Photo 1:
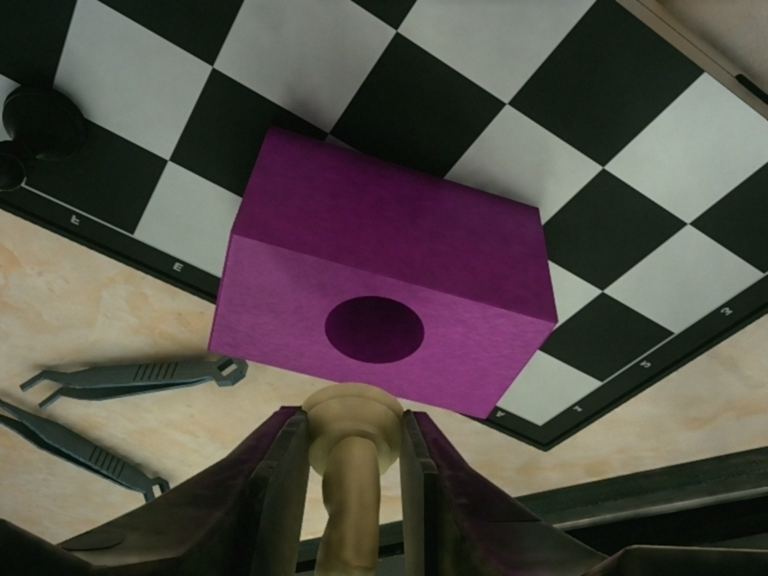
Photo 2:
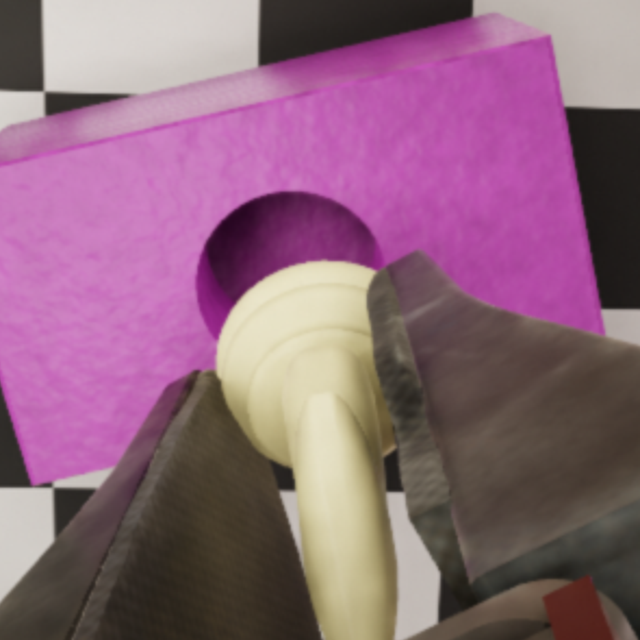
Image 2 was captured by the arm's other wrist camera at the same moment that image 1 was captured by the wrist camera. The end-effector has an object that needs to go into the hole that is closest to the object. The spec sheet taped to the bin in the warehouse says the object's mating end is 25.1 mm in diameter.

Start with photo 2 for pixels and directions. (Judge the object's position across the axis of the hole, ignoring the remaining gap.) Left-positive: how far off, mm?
-3.6 mm

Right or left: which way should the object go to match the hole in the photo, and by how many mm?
Left, 3.6 mm

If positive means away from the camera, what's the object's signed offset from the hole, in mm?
+0.8 mm

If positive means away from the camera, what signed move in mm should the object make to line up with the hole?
-0.8 mm

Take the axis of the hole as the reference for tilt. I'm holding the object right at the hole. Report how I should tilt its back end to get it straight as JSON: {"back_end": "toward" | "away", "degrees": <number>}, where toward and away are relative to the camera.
{"back_end": "toward", "degrees": 10}
